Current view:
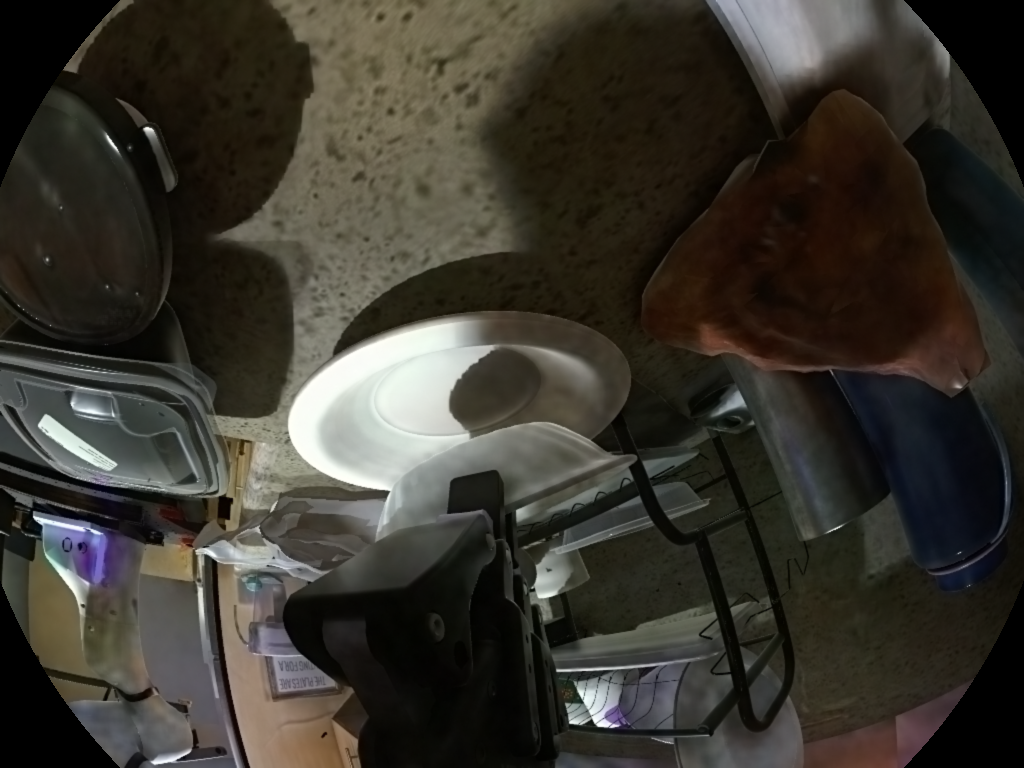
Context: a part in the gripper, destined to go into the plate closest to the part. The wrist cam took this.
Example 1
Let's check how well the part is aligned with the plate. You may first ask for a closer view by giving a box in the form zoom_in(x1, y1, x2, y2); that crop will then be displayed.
zoom_in(170, 140, 780, 750)
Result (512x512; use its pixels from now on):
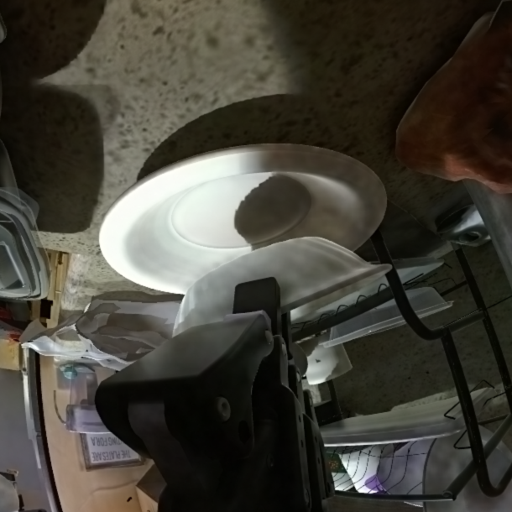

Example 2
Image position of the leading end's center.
x=255, y=268

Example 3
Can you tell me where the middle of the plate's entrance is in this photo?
x=248, y=252

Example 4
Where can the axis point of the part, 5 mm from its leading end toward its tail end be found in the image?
x=258, y=274

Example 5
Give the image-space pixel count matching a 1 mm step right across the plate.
1.3

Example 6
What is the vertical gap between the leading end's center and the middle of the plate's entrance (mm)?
16.1

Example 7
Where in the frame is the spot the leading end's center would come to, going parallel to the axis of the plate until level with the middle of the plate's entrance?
x=252, y=249

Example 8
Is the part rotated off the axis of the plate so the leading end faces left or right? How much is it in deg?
11° left

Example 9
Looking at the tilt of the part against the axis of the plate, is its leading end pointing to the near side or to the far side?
Near side

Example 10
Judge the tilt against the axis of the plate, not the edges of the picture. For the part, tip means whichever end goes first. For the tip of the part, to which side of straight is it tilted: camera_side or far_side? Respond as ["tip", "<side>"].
["tip", "camera_side"]

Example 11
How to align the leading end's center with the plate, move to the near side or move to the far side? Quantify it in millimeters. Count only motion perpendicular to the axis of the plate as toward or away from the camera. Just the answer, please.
3.4 mm to the far side

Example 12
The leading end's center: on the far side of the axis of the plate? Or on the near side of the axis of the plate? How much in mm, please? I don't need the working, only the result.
3.4 mm to the near side

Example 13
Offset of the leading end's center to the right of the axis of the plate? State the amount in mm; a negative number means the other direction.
2.9

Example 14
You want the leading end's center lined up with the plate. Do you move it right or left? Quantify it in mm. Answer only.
2.9 mm left
